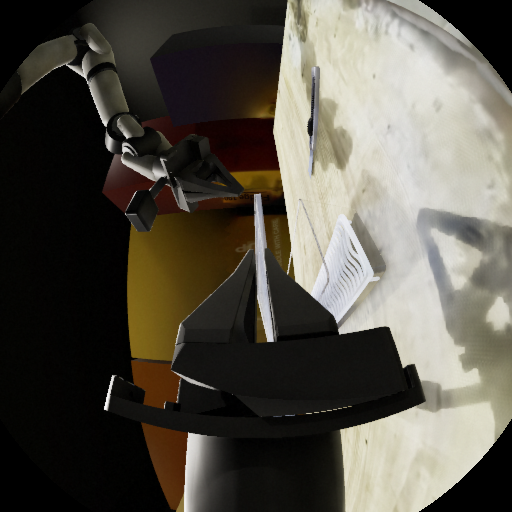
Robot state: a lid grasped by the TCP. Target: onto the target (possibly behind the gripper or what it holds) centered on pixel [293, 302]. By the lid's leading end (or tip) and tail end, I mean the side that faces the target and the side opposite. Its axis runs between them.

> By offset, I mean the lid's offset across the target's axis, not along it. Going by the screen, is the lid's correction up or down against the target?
The correction is up on the screen.
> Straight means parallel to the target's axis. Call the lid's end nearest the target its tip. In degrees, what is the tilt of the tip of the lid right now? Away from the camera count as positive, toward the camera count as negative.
-6°
